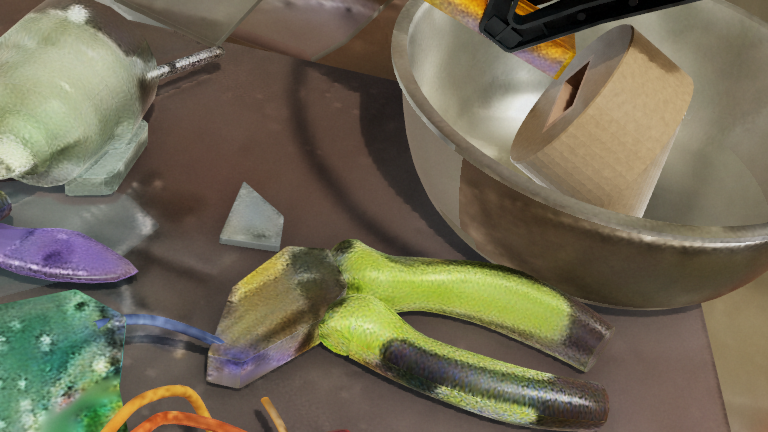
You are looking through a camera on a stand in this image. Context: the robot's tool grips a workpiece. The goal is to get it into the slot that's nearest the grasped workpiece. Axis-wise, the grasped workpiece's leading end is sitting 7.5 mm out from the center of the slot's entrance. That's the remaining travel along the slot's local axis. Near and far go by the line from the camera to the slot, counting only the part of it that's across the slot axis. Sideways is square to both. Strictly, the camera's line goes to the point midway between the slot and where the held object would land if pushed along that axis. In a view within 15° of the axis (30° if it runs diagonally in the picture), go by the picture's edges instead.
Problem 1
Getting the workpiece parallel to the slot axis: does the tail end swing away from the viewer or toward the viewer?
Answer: toward
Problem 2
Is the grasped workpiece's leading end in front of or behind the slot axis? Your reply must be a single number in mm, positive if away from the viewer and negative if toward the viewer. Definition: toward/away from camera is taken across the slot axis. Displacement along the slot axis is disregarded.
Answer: 4.2
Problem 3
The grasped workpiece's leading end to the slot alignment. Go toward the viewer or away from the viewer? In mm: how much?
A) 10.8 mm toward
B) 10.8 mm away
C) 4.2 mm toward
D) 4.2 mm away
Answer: C
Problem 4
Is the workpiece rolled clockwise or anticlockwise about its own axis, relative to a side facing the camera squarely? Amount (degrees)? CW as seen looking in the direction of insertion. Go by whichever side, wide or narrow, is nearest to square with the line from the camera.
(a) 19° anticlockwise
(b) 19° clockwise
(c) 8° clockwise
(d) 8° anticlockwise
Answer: b
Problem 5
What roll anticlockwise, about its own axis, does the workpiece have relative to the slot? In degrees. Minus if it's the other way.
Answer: 17
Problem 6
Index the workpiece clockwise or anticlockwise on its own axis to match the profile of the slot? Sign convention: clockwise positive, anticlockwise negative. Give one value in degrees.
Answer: 17
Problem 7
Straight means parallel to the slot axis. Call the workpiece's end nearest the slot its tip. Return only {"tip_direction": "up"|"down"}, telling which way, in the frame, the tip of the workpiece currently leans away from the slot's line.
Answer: {"tip_direction": "up"}
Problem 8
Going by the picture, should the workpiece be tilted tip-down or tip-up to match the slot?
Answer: tip-down
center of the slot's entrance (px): (568, 92)
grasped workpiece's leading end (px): (568, 56)
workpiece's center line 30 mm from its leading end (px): (493, 9)
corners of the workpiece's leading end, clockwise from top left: (578, 32), (576, 55), (557, 81), (560, 56)
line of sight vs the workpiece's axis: 80°
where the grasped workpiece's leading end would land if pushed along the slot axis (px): (584, 70)
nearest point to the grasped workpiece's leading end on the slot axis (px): (552, 78)
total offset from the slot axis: 10.0 mm
